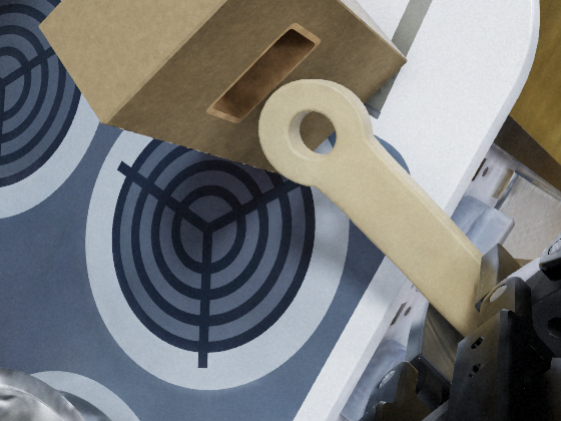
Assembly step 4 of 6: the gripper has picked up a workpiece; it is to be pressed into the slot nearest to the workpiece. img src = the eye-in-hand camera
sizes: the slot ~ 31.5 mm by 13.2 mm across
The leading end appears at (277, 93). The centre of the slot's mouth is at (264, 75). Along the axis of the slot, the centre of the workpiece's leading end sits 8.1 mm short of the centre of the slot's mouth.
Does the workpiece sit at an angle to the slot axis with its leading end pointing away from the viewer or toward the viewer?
toward

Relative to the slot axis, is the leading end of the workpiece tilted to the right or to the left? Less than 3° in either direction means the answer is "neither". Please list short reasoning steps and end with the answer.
Leading end at (277, 93)
50 mm back along its center line: (404, 225)
If it were straight, that would be at (383, 231)
The difference has a component of 21.9 px to the right
At about 3.76 px/mm, that's 21.9 / 3.76 = 5.8 mm
Its tail end leans asin(5.8 / 50) = 7° that way, so its leading end points to the left
Final answer: left

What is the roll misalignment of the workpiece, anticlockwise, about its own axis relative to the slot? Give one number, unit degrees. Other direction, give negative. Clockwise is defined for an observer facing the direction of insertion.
1

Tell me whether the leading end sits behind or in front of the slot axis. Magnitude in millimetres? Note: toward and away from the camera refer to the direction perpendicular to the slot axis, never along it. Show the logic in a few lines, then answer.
Leading end at (277, 93), slot at (264, 75)
Gap along the axis ≈ 8.1 mm
Pushed straight in, it lands at (262, 72)
Its miss has a component of 3.4 px toward the viewer
Scale that way ≈ 2.26 px/mm
Offset = 3.4 / 2.26 = 1.5 mm
Final answer: 1.5 mm in front
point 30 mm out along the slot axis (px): (324, 153)
